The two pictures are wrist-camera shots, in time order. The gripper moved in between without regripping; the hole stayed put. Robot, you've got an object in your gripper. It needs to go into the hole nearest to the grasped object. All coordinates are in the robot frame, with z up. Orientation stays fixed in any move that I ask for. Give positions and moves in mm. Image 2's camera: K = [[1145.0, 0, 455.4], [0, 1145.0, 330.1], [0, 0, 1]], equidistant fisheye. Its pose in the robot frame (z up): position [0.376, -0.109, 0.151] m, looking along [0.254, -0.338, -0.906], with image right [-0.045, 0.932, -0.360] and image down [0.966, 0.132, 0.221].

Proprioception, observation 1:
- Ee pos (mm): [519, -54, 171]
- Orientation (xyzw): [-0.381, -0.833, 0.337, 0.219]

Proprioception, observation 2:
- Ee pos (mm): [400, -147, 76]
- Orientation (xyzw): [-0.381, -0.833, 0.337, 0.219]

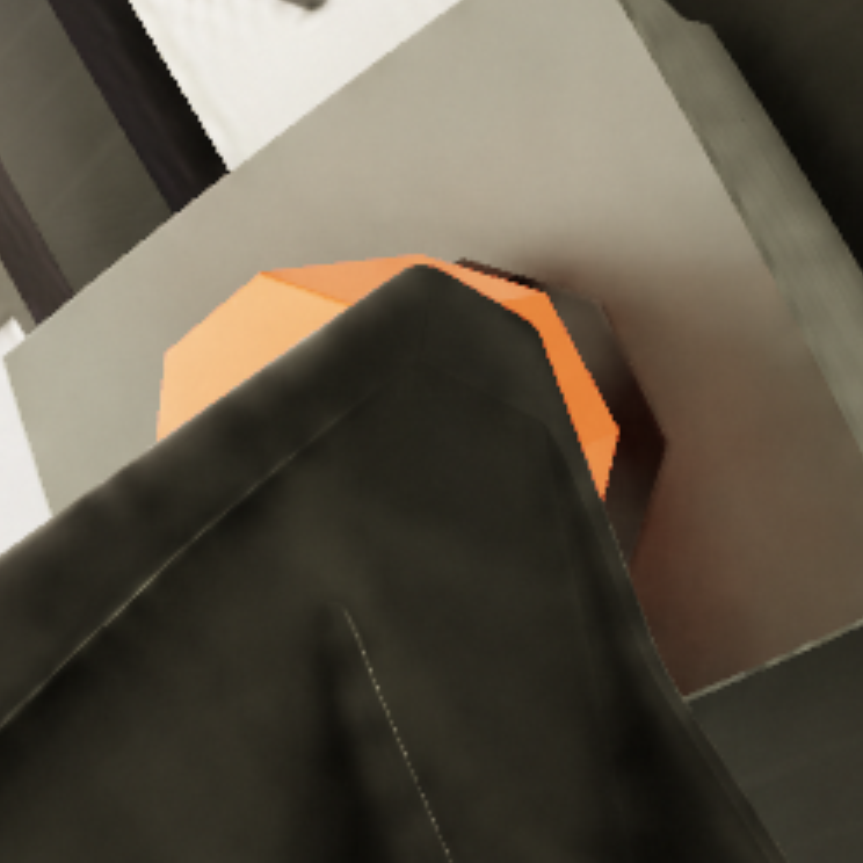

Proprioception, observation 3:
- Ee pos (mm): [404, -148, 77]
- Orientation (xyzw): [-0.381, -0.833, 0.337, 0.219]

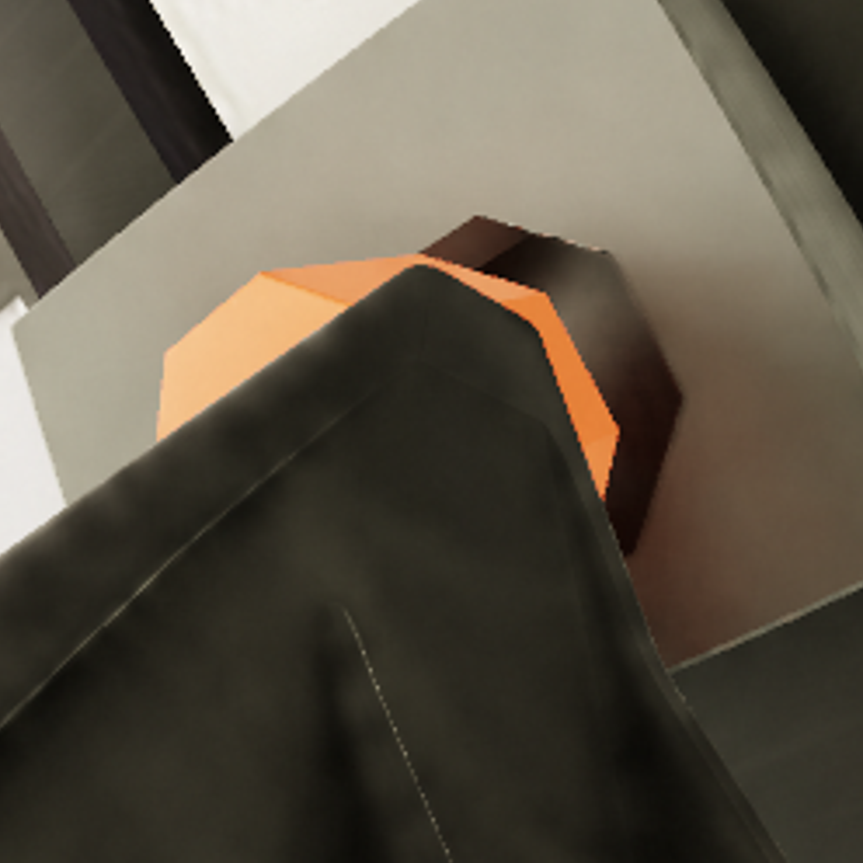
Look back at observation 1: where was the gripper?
[519, -54, 171]
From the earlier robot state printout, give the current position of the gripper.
[404, -148, 77]
